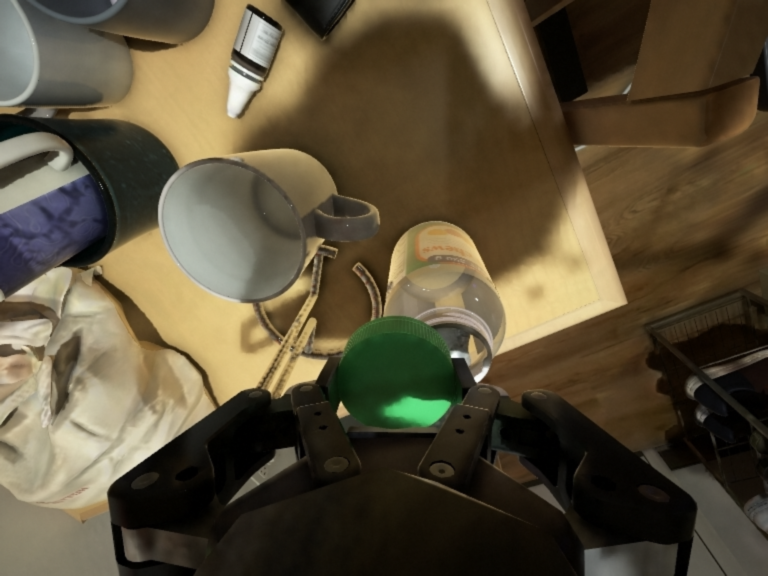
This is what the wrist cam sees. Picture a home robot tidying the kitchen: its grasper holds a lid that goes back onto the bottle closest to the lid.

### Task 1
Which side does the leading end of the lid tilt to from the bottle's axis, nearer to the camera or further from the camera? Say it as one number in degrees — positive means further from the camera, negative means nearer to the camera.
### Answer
7

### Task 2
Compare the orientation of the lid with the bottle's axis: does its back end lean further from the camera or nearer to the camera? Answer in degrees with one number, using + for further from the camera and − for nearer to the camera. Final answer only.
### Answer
-7

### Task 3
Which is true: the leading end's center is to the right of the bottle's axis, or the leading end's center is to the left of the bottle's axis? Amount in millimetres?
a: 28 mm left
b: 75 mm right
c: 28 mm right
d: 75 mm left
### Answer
a

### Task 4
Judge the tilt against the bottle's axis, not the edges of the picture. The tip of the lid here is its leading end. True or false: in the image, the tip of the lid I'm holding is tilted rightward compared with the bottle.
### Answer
False

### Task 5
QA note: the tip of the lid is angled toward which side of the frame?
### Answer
Left

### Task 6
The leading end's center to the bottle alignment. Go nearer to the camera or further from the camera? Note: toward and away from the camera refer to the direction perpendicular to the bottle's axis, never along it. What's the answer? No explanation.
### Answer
further

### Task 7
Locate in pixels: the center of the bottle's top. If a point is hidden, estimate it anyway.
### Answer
(448, 359)

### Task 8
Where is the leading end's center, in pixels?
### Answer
(396, 365)

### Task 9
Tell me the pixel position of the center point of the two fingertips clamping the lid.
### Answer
(396, 372)

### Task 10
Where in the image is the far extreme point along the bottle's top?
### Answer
(448, 392)

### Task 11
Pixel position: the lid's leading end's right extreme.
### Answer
(451, 363)

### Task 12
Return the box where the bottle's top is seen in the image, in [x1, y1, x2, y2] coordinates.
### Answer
[405, 322, 492, 392]

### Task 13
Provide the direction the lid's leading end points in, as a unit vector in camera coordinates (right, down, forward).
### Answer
[0.06, -0.33, 0.94]

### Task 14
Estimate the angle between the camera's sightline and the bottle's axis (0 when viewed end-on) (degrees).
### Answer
38

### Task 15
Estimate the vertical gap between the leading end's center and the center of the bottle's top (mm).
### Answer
11

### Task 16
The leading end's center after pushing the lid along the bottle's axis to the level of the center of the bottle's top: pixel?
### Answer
(397, 353)
